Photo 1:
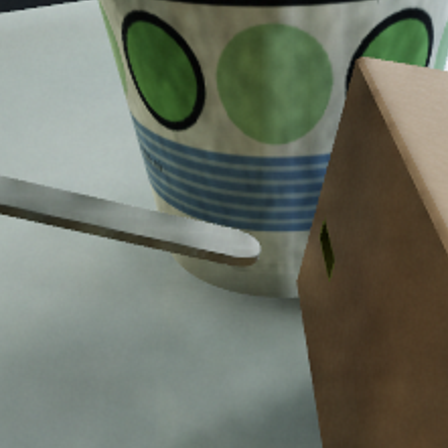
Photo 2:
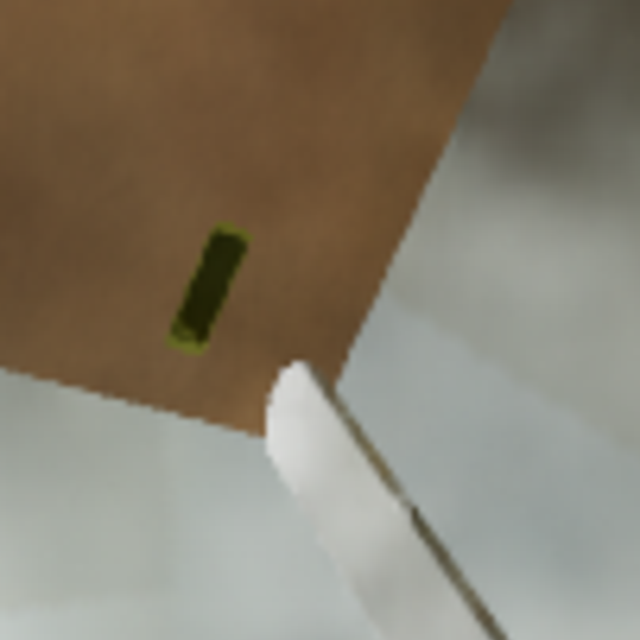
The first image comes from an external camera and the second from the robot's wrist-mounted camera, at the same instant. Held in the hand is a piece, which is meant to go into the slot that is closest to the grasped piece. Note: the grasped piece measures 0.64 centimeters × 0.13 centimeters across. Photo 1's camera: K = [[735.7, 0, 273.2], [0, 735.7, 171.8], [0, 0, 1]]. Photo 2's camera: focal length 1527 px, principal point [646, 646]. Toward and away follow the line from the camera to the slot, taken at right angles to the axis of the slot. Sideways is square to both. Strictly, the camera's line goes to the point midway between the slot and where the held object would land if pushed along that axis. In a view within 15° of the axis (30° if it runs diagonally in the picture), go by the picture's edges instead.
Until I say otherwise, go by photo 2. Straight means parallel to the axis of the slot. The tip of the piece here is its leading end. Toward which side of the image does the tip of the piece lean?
Right

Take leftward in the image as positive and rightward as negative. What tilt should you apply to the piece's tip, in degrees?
5°

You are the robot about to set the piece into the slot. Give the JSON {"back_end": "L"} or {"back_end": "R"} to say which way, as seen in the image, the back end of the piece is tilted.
{"back_end": "L"}

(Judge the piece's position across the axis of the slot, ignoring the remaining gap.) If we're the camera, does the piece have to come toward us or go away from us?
toward us

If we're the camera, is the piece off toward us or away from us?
away from us
